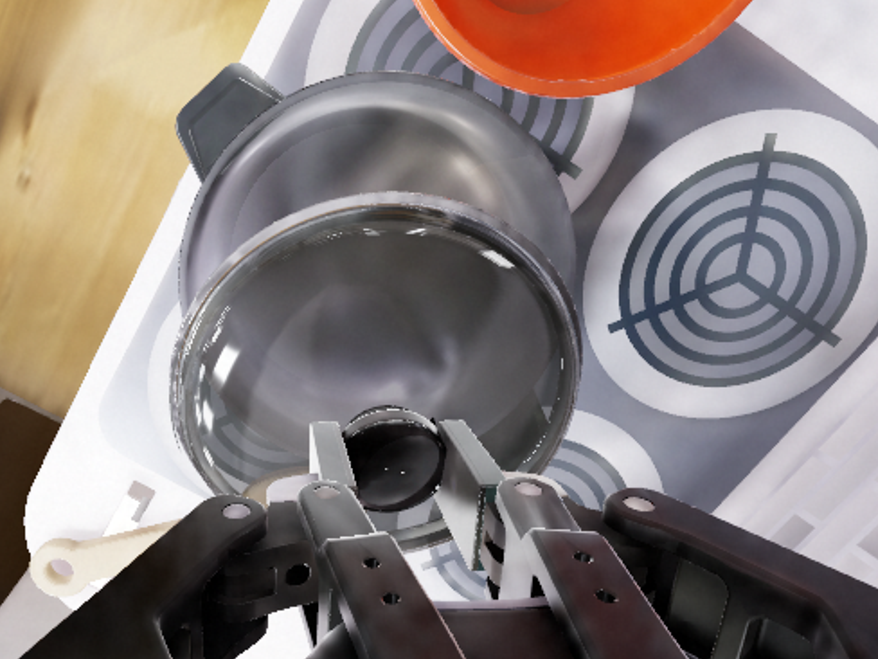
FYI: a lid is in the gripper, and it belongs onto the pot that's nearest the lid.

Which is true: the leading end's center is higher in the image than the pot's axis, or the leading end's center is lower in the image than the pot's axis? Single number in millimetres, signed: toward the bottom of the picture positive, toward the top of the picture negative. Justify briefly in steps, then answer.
Leading end at (372, 396), pot at (368, 288)
Gap along the axis ≈ 15.7 mm
Pushed straight on, it lands at (367, 380)
Its miss has a component of 92.2 px toward the bottom of the picture
Scale that way ≈ 3.1 px/mm
Offset = 92.2 / 3.1 = 29.7 mm
Final answer: +29.7
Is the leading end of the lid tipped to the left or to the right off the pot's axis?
left
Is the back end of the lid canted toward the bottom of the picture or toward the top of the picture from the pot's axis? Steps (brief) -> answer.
Leading end at (372, 396)
30 mm back along its center line: (387, 456)
If it were straight, that would be at (383, 434)
The difference has a component of 23.7 px toward the bottom of the picture
At about 3.56 px/mm, that's 23.7 / 3.56 = 6.7 mm
Its back end leans asin(6.7 / 30) = 13° that way, so its leading end points toward the top of the picture
Final answer: down
